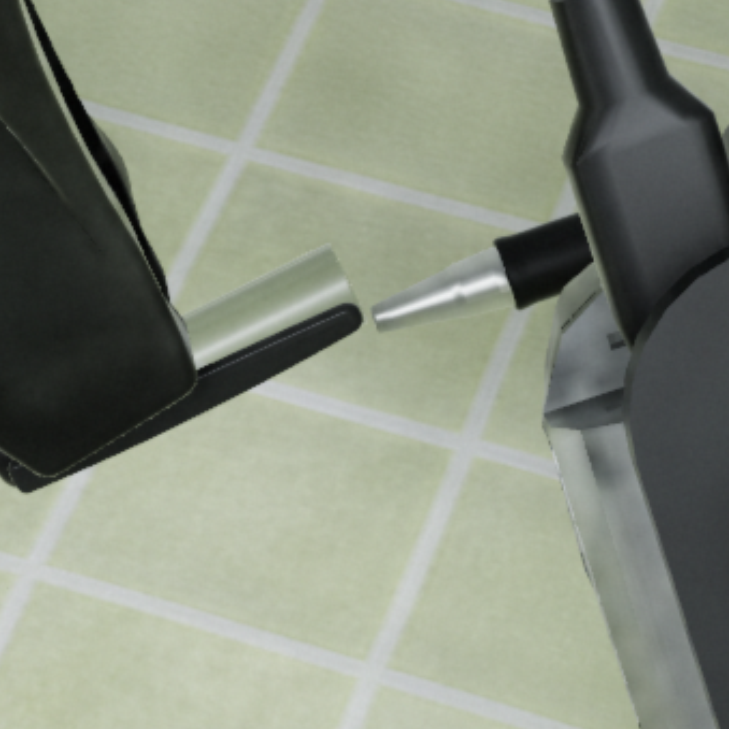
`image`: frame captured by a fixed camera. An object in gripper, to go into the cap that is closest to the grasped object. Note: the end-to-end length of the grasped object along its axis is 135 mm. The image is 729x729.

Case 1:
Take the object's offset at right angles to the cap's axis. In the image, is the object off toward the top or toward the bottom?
Bottom

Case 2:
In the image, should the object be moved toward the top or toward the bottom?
Top

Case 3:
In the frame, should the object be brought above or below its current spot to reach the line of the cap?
Above

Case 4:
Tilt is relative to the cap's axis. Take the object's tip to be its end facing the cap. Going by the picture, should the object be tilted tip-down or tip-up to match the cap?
tip-down
